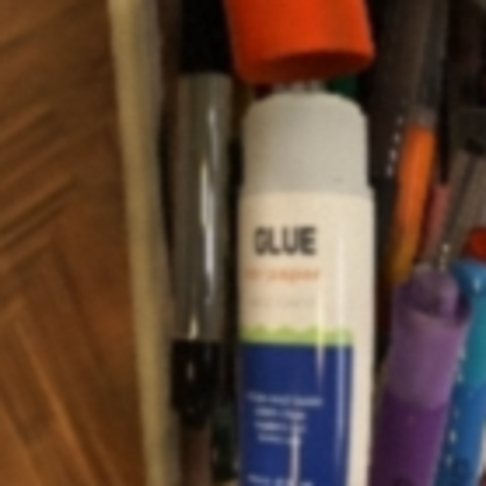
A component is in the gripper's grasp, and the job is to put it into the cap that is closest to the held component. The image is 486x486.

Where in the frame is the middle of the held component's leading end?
(303,105)
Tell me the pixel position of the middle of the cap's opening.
(306,67)
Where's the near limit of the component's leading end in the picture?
(300,89)
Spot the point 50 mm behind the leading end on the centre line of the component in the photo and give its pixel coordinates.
(309,351)
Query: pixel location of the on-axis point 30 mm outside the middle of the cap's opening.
(329,211)
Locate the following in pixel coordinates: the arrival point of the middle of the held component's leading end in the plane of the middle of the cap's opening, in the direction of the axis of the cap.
(296,69)
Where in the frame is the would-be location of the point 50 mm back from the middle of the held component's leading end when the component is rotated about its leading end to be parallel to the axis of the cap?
(338,349)
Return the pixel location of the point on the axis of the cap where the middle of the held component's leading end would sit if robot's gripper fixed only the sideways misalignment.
(312,104)
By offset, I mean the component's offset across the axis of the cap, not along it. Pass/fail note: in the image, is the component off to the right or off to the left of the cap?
Off to the left
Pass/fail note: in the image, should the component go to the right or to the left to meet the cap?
To the right
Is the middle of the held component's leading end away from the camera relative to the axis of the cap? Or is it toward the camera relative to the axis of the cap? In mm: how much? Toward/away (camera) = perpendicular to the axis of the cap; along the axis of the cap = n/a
Unclear from this view: somewhere between 2.0 mm toward and 11.0 mm away. A closer look or another angle would help.
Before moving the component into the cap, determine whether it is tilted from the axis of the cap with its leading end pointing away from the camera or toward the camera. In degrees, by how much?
away, 5°
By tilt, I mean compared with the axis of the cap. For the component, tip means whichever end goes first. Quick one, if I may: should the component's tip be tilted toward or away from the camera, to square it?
Toward
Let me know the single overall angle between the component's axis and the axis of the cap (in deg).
8°
